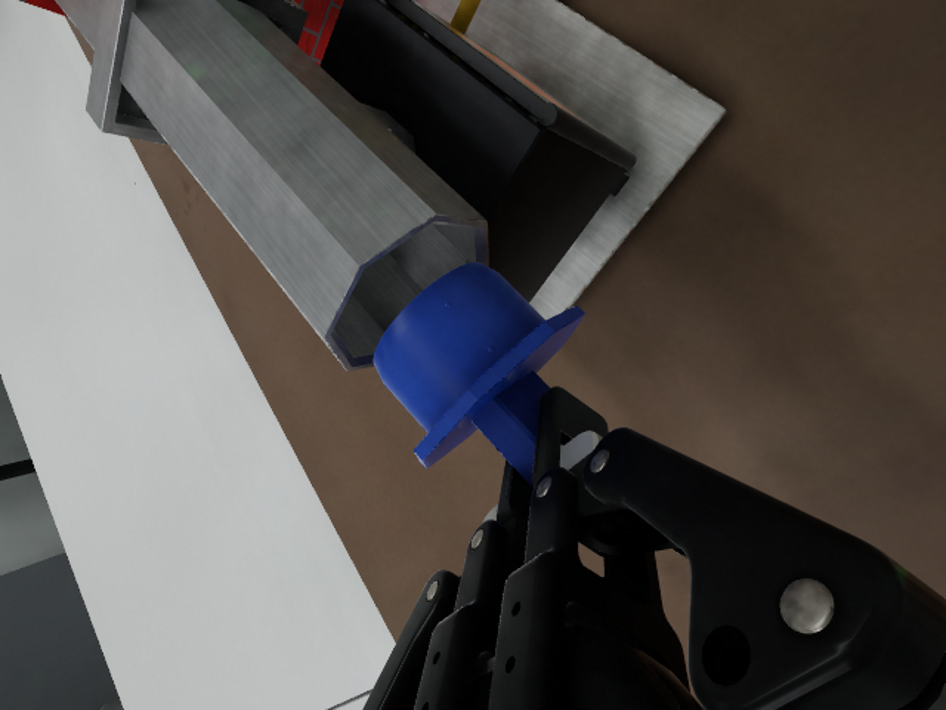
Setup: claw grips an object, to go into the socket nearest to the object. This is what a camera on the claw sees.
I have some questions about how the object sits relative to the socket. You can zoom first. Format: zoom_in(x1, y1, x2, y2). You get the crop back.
zoom_in(210, 120, 600, 510)
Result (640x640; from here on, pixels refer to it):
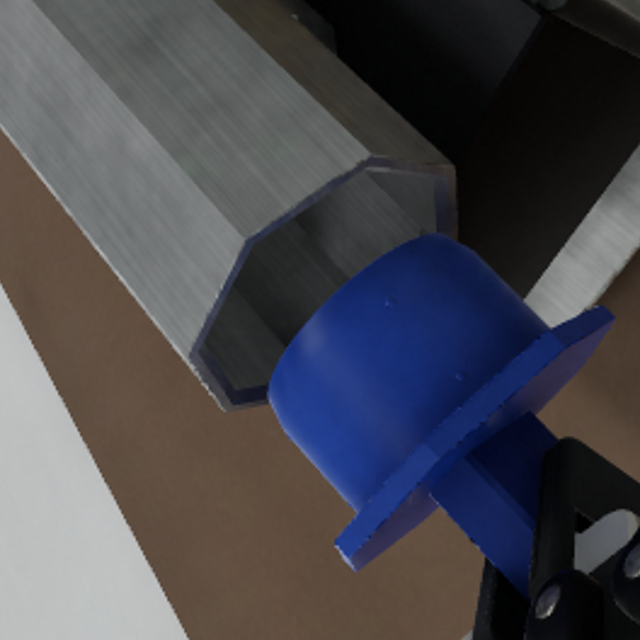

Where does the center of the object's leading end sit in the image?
(362, 323)

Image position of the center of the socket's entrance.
(338, 293)

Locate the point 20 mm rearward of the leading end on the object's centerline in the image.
(433, 398)

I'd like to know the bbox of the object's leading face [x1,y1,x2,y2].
[266, 230, 451, 407]

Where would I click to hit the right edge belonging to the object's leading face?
(451, 239)

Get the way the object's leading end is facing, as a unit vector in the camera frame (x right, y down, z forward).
[-0.68, -0.71, 0.19]

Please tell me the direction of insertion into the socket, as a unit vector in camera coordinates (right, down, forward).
[-0.64, -0.69, 0.34]

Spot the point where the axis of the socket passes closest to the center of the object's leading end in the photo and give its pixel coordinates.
(353, 311)

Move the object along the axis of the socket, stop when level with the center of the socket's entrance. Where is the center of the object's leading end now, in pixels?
(347, 306)

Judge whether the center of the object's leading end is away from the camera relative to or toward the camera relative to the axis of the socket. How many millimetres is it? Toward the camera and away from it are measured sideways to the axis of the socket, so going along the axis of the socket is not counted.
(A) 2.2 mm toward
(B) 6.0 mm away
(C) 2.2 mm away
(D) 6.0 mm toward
B

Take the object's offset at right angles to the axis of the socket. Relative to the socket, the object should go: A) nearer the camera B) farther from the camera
A

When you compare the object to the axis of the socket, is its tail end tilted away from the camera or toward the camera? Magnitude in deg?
9 degrees away

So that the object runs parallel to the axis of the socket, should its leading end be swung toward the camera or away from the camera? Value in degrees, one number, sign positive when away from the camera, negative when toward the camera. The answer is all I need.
9

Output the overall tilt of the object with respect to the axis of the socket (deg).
9
